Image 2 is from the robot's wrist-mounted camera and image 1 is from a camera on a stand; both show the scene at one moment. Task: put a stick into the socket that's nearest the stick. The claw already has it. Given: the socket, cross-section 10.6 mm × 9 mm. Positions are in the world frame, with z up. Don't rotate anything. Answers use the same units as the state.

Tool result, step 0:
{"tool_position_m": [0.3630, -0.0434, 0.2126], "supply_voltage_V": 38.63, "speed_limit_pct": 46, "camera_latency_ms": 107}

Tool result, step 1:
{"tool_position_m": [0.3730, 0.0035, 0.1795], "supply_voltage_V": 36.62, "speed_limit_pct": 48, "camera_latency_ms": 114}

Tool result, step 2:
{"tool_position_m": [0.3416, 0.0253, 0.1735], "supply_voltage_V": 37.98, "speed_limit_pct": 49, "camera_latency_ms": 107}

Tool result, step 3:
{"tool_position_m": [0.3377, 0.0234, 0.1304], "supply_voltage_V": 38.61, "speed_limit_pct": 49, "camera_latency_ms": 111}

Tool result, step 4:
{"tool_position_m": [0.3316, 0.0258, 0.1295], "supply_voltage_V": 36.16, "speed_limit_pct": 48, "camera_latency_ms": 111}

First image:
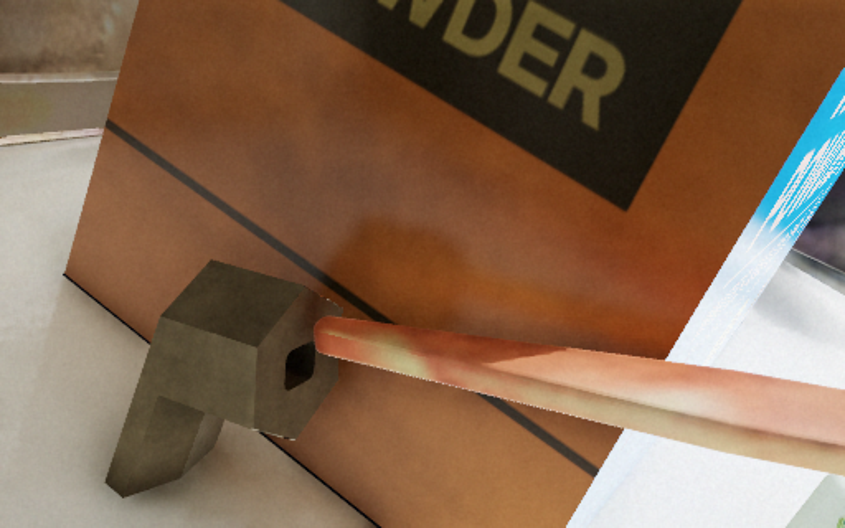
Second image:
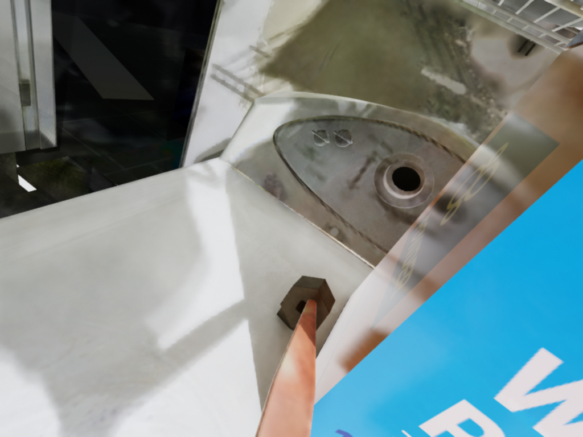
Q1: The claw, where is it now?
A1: [0.3316, 0.0258, 0.1295]
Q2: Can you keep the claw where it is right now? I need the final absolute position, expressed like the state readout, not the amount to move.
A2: [0.3316, 0.0258, 0.1295]
